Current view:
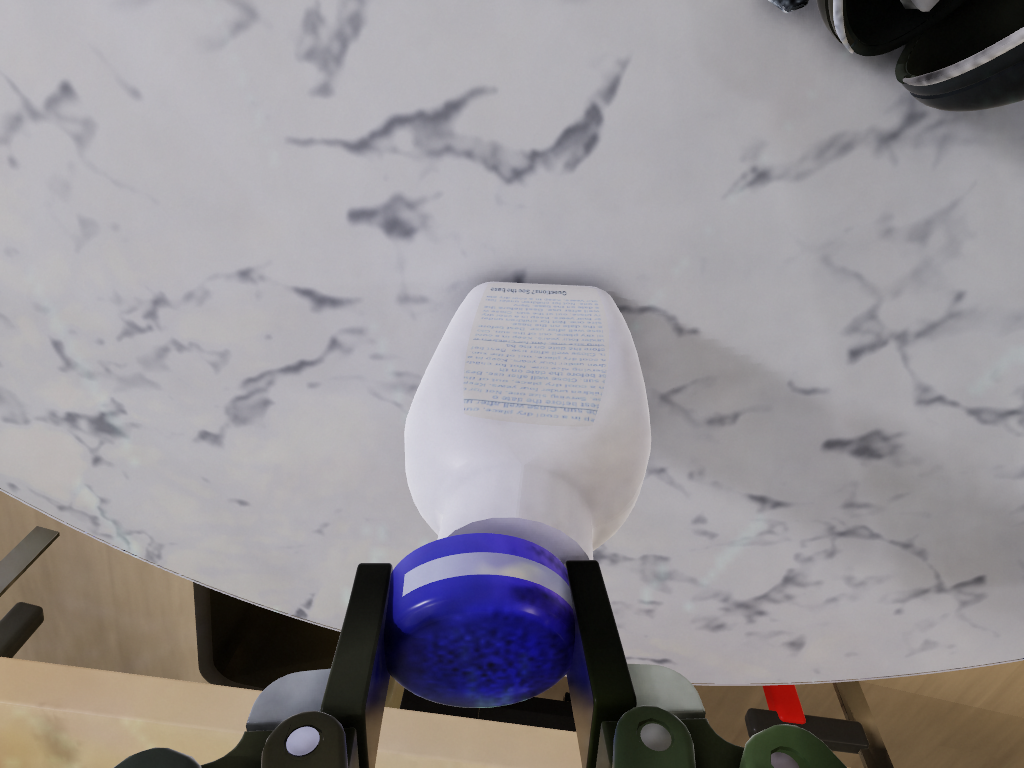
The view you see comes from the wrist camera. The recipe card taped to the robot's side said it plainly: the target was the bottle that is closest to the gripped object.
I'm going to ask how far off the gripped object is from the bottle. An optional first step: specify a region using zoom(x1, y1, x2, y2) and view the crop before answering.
zoom(310, 418, 660, 768)
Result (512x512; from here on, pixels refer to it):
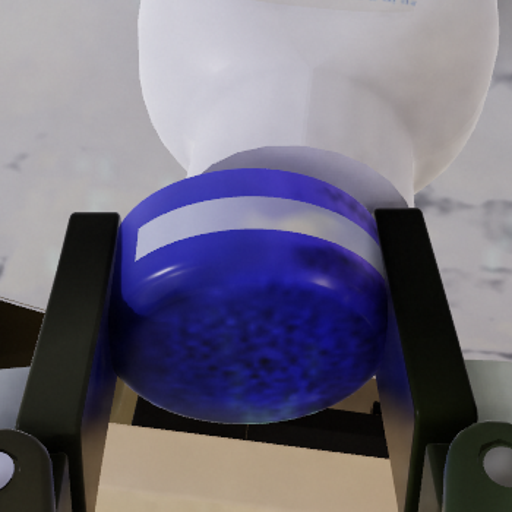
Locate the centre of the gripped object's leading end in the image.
(248, 256)
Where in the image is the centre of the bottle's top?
(295, 237)
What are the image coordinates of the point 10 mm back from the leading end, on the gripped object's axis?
(248, 317)
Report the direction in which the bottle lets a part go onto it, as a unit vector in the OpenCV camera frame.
[0.07, -0.50, 0.87]
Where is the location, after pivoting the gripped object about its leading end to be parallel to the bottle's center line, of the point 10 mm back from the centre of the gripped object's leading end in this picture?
(239, 312)
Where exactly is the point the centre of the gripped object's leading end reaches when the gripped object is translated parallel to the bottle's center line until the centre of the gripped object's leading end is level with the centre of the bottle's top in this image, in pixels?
(251, 235)
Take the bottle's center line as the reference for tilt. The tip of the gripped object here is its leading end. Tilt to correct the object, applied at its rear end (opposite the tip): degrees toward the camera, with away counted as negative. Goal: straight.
5°
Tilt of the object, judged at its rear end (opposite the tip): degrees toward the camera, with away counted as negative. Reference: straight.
-5°
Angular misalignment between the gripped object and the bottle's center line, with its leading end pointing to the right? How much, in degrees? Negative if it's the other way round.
-7
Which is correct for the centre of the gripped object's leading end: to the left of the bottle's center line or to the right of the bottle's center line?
left
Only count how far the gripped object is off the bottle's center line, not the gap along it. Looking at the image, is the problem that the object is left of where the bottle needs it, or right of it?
It's left of it.
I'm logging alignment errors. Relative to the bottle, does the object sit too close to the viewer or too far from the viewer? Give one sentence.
It sits too far from the viewer.
